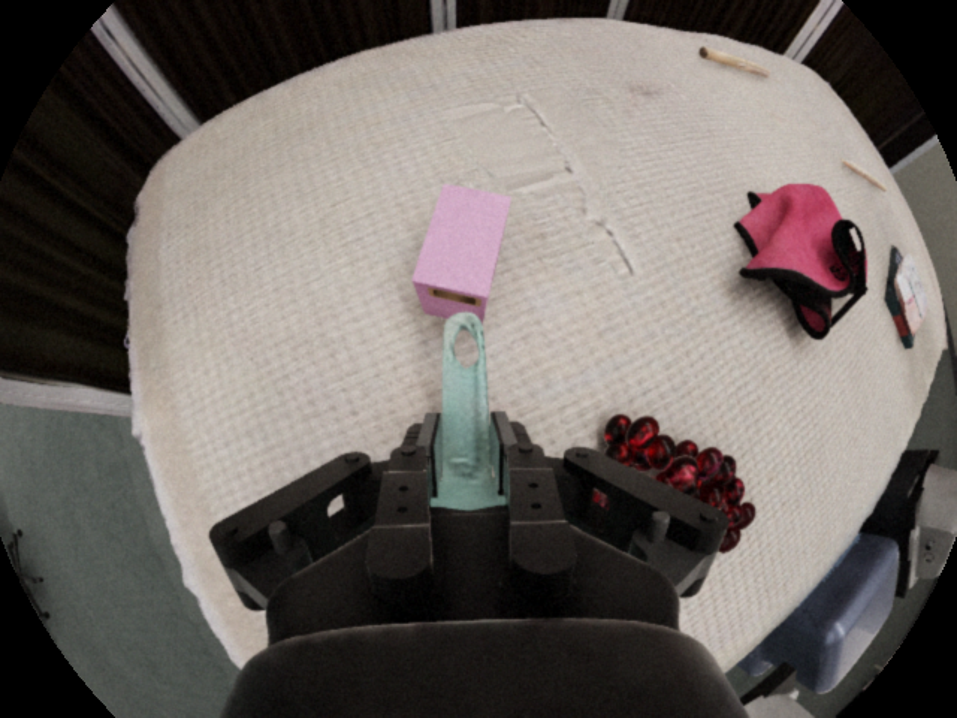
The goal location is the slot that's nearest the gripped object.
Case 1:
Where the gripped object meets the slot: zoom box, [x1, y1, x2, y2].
[370, 220, 570, 420]
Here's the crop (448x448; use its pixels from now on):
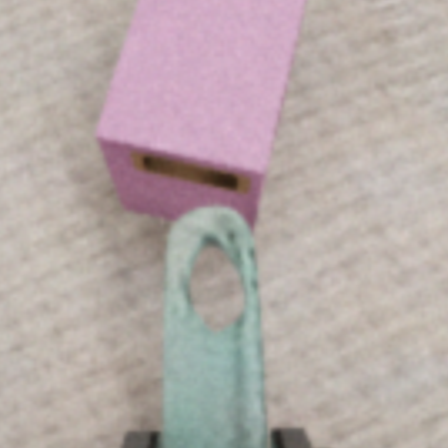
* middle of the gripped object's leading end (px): [211, 210]
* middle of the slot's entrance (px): [190, 173]
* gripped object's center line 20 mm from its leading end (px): [213, 302]
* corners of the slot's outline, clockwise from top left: [141, 155], [238, 176], [237, 190], [145, 170]
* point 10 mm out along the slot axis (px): [179, 215]
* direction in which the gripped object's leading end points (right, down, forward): [-0.03, -0.99, 0.15]
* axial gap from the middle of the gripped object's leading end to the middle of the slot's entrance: 8 mm
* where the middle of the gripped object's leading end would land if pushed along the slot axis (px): [220, 174]
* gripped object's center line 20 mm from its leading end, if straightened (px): [189, 299]
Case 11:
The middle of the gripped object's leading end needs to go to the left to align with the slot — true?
yes
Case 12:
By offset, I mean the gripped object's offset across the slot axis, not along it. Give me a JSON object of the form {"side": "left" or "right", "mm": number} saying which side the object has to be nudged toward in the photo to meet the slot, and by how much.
{"side": "left", "mm": 6}
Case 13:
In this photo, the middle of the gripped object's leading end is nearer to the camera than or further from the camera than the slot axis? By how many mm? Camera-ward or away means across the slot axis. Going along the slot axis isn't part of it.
Can't tell exactly from this view: somewhere between 7 mm nearer and 4 mm further. I'd look again from closer, or from another side.
